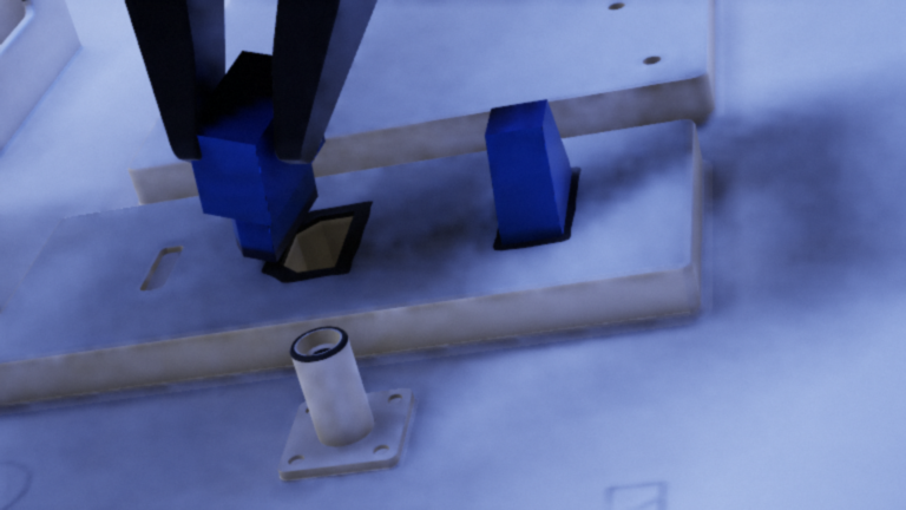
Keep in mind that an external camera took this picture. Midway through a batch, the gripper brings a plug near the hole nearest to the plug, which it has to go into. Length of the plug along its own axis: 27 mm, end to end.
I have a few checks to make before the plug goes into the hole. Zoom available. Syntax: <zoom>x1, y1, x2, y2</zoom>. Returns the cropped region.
<zoom>90, 20, 450, 380</zoom>
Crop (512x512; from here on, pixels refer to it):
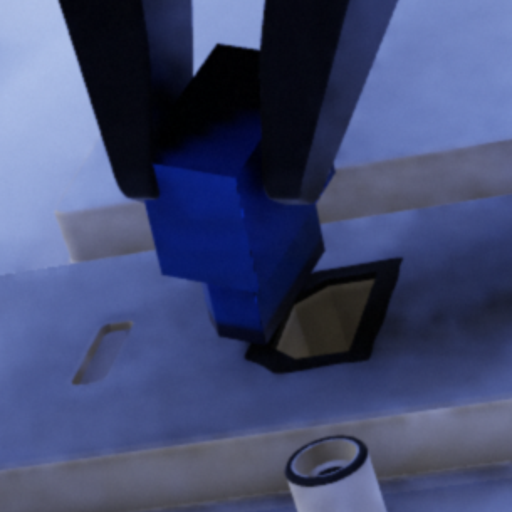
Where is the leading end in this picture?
[265, 291]
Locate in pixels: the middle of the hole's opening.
[325, 315]
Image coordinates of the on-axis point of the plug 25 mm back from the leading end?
[228, 120]
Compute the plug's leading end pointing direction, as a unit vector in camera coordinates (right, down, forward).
[0.09, 0.73, 0.68]
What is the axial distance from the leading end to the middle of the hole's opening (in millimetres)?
4 mm
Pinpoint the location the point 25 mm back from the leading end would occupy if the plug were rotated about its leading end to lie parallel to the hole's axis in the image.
[201, 96]
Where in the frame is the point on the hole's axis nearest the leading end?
[316, 284]
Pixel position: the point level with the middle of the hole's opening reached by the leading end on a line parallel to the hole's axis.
[274, 321]
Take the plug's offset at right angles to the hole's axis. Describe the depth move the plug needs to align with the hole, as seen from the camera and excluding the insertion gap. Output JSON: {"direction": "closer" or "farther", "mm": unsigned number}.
{"direction": "closer", "mm": 2}
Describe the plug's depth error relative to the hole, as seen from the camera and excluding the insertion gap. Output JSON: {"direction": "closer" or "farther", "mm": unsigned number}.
{"direction": "farther", "mm": 2}
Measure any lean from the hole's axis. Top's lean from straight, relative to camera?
15.6° toward the camera.
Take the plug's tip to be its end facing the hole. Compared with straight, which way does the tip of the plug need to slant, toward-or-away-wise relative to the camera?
Toward the camera
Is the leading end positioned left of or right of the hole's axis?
Left
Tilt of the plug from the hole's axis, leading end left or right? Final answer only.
Left
